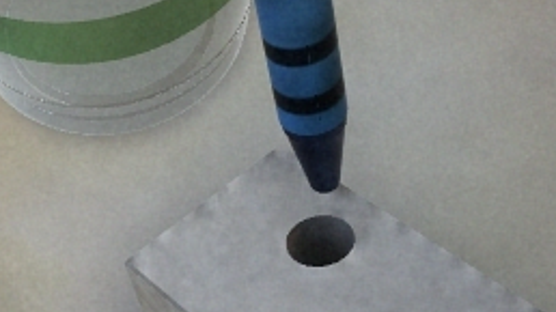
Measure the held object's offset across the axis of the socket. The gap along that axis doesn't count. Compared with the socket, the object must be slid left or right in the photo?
Left
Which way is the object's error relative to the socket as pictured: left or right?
Right
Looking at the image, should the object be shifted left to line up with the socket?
Yes
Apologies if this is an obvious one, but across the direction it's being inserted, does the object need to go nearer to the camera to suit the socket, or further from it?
further
